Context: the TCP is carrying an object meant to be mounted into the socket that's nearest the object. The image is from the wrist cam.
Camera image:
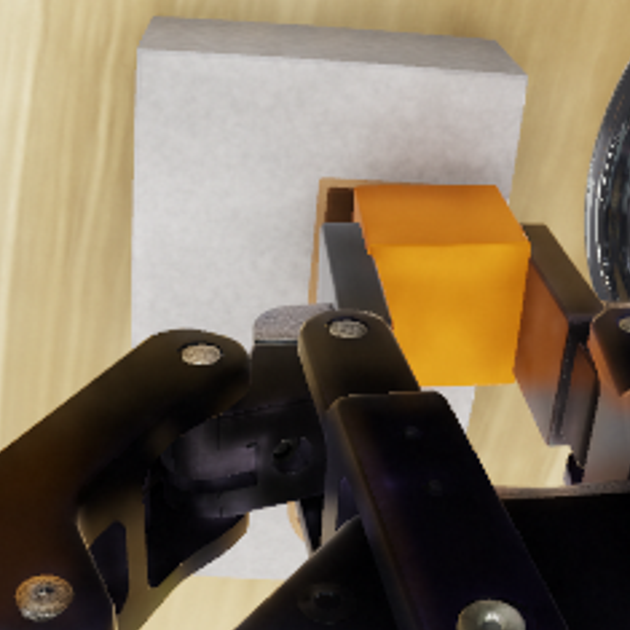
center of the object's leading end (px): [422, 251]
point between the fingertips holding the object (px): [431, 274]
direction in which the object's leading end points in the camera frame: [0.00, -0.37, 0.93]
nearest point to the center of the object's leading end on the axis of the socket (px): [395, 263]
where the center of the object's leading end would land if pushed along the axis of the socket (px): [421, 248]

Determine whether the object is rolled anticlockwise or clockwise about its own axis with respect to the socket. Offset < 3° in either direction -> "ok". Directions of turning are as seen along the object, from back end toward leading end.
anticlockwise

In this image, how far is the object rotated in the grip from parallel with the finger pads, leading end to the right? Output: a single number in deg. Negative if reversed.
0.6

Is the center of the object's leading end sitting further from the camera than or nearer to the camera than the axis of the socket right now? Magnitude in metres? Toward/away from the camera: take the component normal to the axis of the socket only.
nearer, 0.0008 m
